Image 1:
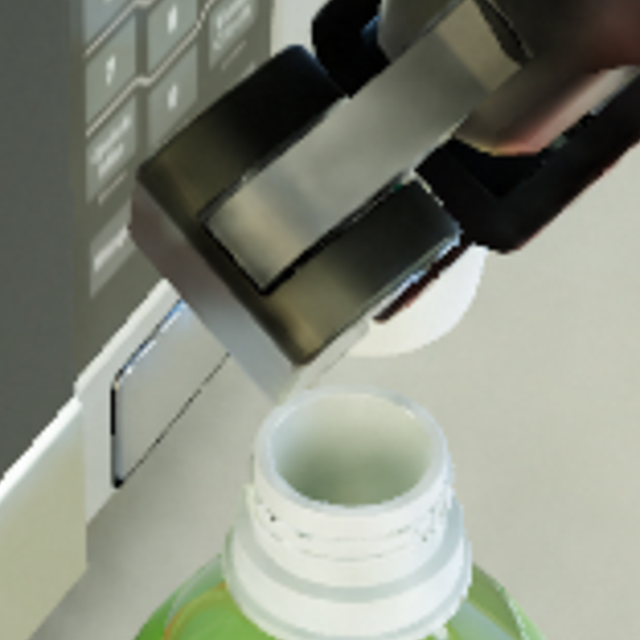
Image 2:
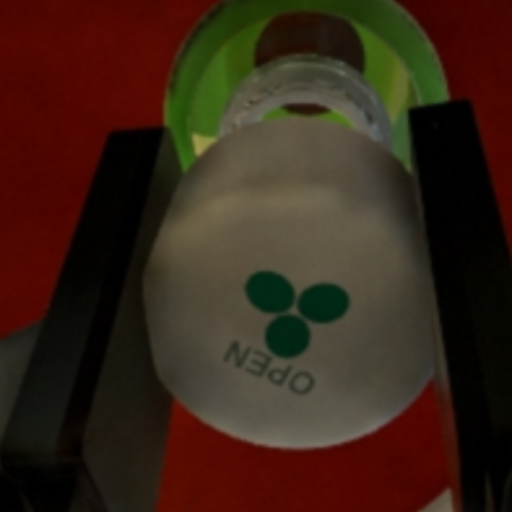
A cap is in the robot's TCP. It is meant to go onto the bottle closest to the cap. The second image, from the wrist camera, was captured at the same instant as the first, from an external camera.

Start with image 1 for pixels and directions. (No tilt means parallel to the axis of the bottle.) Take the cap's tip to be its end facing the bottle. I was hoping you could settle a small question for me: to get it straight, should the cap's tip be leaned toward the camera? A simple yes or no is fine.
Yes
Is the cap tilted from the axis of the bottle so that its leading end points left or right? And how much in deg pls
left, 8°
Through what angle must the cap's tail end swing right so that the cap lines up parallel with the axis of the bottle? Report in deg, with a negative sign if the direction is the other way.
-8
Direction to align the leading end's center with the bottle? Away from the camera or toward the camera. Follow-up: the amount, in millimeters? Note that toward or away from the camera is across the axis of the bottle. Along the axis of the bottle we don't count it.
0 mm
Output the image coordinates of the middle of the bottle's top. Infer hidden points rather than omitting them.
[350, 449]
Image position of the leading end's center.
[356, 261]
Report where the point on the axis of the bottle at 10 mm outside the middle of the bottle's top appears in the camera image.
[352, 393]
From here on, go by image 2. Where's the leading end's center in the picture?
[298, 231]
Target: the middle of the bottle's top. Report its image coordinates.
[303, 166]
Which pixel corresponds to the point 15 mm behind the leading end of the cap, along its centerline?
[291, 313]
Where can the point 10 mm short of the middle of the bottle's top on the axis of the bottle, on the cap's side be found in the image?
[302, 182]
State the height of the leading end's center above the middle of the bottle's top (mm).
33 mm
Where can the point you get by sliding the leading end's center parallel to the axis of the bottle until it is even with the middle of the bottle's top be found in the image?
[302, 168]
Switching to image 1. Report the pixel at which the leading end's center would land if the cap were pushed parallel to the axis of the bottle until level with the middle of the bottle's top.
[351, 450]
